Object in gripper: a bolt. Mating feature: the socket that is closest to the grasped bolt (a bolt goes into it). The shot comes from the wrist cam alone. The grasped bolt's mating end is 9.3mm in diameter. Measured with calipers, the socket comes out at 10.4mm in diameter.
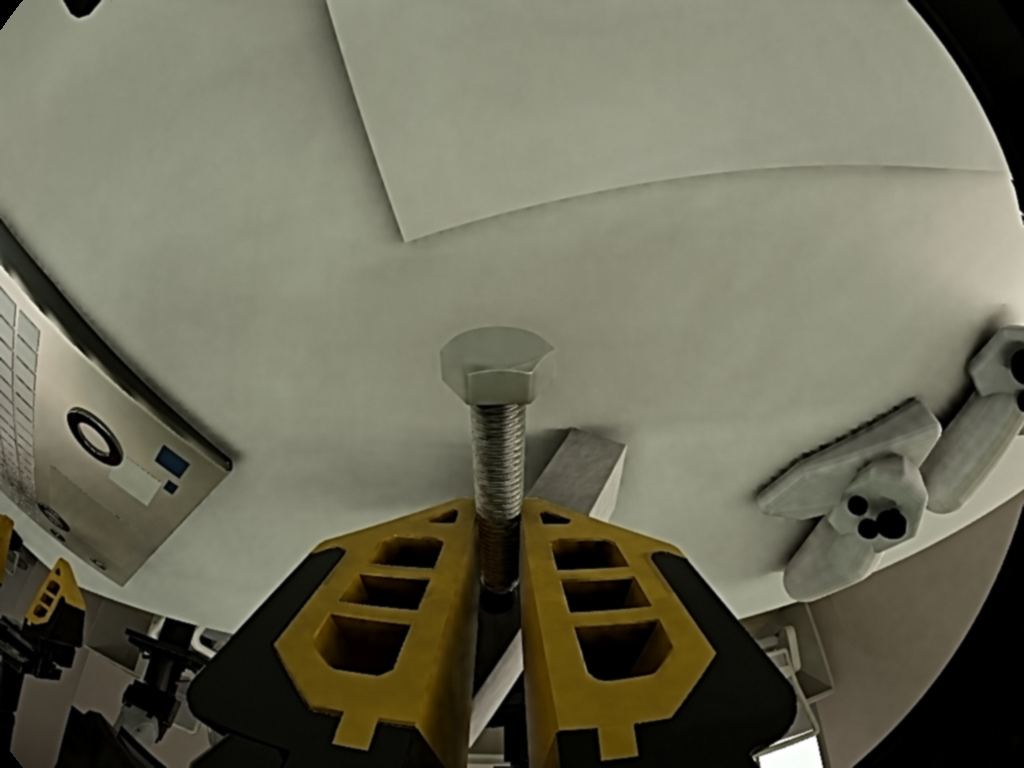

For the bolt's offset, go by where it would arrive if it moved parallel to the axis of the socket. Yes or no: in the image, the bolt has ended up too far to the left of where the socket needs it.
No

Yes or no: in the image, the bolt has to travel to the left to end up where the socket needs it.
Yes

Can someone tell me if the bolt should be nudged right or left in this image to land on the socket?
It should be nudged left.

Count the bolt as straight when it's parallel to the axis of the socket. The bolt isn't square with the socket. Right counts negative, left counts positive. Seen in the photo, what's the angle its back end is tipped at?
-5.1°

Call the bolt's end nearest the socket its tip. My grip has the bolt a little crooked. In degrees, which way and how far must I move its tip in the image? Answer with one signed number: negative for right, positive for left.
-5.1°

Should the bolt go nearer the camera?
Yes

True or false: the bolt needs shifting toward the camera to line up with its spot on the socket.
True

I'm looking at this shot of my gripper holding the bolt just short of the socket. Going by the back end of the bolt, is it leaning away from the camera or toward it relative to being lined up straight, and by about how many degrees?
Away from the camera, 7.1°

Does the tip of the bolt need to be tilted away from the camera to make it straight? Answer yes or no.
yes
